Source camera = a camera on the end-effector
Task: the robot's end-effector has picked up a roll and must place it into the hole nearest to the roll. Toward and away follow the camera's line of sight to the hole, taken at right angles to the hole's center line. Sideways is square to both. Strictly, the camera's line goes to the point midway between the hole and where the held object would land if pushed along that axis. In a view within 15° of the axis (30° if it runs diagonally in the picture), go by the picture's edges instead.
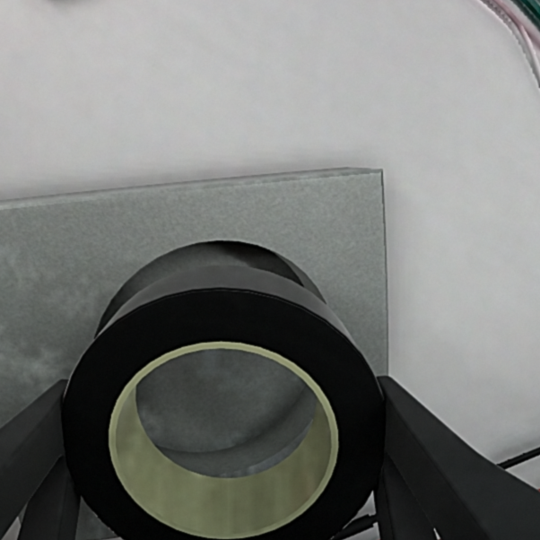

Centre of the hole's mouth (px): [219, 366]
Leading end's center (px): [225, 401]
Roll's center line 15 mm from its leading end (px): [223, 434]
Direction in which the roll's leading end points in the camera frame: [-0.02, -0.08, 1.00]
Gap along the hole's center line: 20.7 mm
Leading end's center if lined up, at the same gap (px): [242, 400]
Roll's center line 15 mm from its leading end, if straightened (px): [245, 433]
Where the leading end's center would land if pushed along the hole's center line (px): [204, 366]
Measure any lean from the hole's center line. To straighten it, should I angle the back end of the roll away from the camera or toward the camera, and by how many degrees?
Away from the camera, 8 degrees
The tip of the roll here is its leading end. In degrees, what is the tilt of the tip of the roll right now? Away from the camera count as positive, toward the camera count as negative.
+8°
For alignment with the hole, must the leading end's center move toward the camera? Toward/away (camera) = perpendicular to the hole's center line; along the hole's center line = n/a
No
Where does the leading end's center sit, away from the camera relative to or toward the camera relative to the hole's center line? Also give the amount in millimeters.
Toward, 1.9 mm
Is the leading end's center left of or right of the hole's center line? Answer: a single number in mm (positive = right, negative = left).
-3.0
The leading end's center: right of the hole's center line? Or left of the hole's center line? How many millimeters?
Left, 3.0 mm
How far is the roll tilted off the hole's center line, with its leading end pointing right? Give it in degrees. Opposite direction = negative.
13
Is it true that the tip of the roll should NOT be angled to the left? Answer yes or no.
no
